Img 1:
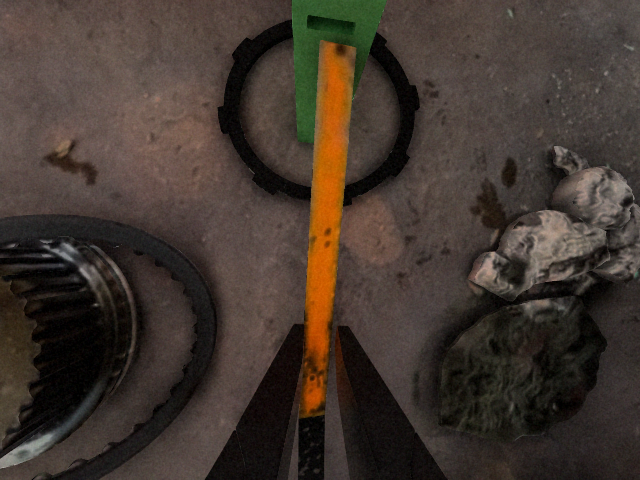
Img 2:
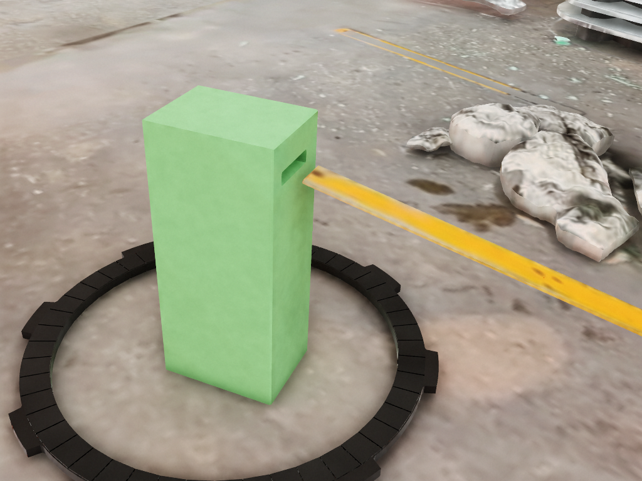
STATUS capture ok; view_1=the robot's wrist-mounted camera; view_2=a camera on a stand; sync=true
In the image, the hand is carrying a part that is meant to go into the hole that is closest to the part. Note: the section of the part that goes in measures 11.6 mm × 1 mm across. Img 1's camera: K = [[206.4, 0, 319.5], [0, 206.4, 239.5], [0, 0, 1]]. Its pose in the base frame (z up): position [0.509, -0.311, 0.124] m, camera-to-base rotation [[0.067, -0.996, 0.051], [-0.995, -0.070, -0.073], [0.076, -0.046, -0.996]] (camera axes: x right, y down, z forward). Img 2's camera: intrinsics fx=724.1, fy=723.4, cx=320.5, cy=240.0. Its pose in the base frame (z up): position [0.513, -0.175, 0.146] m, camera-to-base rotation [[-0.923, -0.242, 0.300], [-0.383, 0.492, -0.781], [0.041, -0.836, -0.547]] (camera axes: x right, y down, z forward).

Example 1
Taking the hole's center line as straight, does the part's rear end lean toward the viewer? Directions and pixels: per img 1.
no

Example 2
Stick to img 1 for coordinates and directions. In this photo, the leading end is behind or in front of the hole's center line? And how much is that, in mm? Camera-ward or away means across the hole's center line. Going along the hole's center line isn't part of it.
behind, 2.5 mm

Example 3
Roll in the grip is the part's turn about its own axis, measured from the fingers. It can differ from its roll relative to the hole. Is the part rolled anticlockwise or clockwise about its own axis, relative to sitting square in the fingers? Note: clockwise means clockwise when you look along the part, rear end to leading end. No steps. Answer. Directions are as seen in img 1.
clockwise

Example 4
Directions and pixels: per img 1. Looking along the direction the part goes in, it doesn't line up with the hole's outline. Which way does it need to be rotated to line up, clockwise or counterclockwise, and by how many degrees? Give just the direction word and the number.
counterclockwise 7

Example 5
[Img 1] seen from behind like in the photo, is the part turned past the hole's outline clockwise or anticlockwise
clockwise
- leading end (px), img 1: [338, 44]
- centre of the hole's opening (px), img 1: [331, 25]
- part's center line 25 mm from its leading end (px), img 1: [332, 132]
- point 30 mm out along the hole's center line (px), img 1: [324, 125]
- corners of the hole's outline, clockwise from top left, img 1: [307, 14], [356, 22], [353, 35], [306, 28]
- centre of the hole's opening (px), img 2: [294, 167]
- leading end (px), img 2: [309, 173]
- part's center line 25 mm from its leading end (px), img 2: [406, 216]
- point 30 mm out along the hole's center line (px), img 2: [417, 195]
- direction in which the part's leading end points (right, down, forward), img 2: [-0.90, -0.41, 0.15]
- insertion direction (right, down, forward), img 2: [-0.92, -0.24, 0.30]
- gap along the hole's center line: 2.9 mm
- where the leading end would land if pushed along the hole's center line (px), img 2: [298, 171]
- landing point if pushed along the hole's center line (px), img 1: [339, 35]

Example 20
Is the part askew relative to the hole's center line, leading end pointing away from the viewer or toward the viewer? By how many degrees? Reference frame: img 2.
toward, 8 degrees
